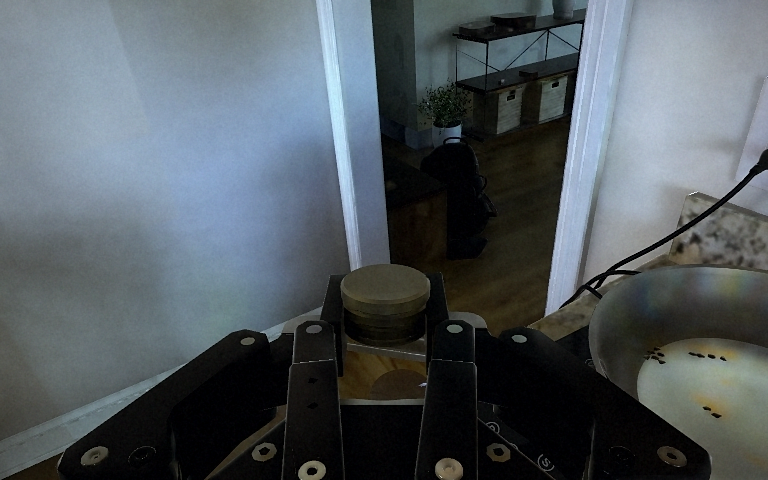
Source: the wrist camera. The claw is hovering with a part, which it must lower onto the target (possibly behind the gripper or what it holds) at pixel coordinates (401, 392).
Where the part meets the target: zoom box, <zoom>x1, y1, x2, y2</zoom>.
<zoom>300, 270, 500, 470</zoom>
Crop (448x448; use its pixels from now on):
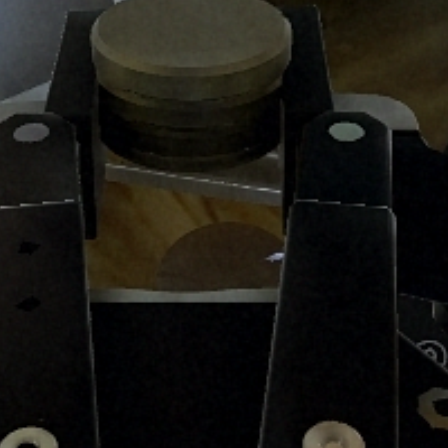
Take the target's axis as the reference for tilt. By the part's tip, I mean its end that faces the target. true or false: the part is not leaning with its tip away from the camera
true
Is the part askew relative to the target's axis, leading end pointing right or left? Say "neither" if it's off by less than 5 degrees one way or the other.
neither
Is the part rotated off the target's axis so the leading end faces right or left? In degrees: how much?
left, 4 degrees
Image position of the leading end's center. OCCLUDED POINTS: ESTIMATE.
[192, 119]
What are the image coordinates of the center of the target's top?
[227, 275]
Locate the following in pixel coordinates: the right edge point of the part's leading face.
[289, 117]
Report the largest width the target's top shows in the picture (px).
141 px
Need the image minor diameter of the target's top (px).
112 px
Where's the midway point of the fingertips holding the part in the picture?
[194, 59]
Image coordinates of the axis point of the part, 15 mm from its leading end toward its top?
[191, 34]
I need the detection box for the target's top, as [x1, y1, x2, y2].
[157, 221, 298, 334]
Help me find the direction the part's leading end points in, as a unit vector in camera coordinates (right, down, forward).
[0.01, 0.94, 0.35]
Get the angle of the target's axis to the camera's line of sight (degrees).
41 degrees
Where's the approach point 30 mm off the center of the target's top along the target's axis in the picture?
[218, 148]
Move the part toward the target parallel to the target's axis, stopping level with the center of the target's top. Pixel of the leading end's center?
[206, 274]
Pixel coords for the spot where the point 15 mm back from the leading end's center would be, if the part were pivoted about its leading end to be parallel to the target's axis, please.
[185, 45]
